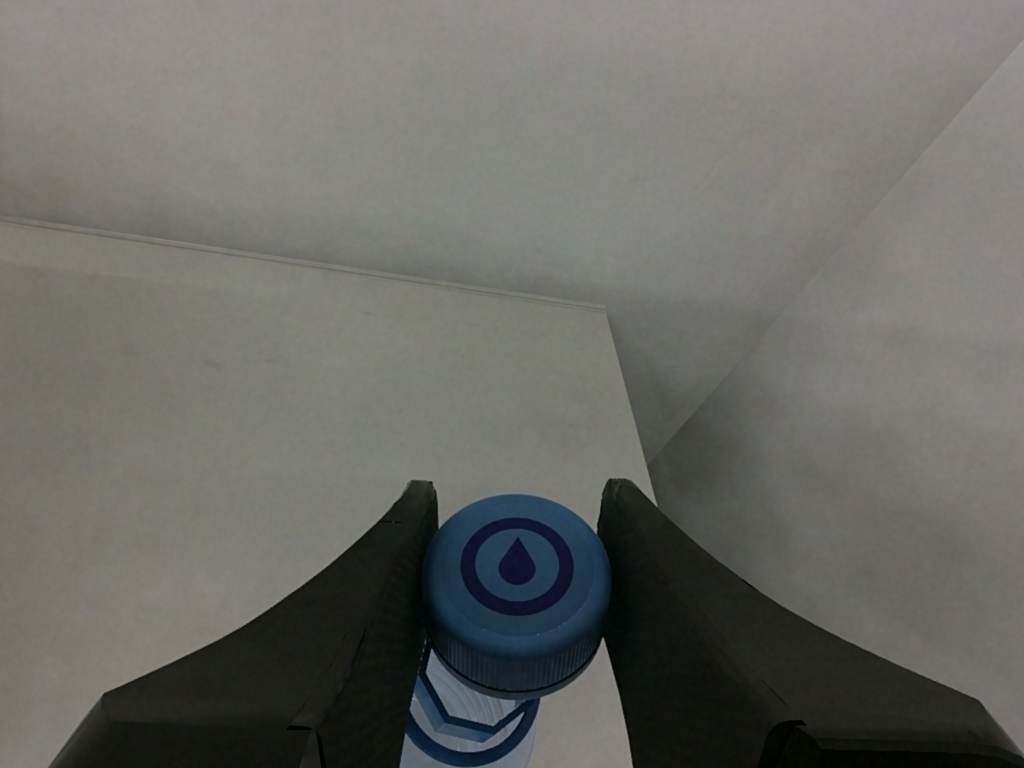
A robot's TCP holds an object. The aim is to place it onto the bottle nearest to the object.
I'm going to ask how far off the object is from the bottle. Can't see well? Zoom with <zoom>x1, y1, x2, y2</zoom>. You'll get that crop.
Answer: <zoom>360, 438, 690, 768</zoom>
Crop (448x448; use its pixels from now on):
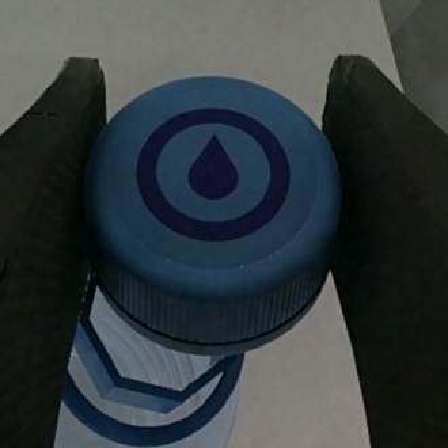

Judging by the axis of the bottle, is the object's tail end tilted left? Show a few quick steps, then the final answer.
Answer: Leading end at (210, 230)
10 mm back along its center line: (212, 185)
If it were straight, that would be at (233, 202)
The difference has a component of 20.0 px left
At about 8.01 px/mm, that's 20.0 / 8.01 = 2.5 mm
Its tail end leans asin(2.5 / 10) = 14° that way, so its leading end points right
Answer: Yes

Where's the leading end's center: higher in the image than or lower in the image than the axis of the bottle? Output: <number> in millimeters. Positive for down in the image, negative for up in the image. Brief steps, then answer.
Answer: Leading end at (210, 230), bottle at (164, 304)
Gap along the axis ≈ 22.9 mm
Pushed straight on, it lands at (167, 280)
Its miss has a component of 23.5 px up in the image
Scale that way ≈ 7.15 px/mm
Offset = 23.5 / 7.15 = 3.3 mm
Answer: -3.3

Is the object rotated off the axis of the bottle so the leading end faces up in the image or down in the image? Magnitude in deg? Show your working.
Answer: Leading end at (210, 230)
10 mm back along its center line: (212, 185)
If it were straight, that would be at (233, 202)
The difference has a component of 16.3 px up in the image
At about 8.19 px/mm, that's 16.3 / 8.19 = 2.0 mm
Its tail end leans asin(2.0 / 10) = 12° that way, so its leading end points down in the image
Answer: Down, 12 degrees

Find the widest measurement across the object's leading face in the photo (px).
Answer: 245 px

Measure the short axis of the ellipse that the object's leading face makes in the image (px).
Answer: 226 px

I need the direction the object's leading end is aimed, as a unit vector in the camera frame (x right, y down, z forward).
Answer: [-0.02, 0.77, 0.63]

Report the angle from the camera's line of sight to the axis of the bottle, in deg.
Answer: 19 degrees
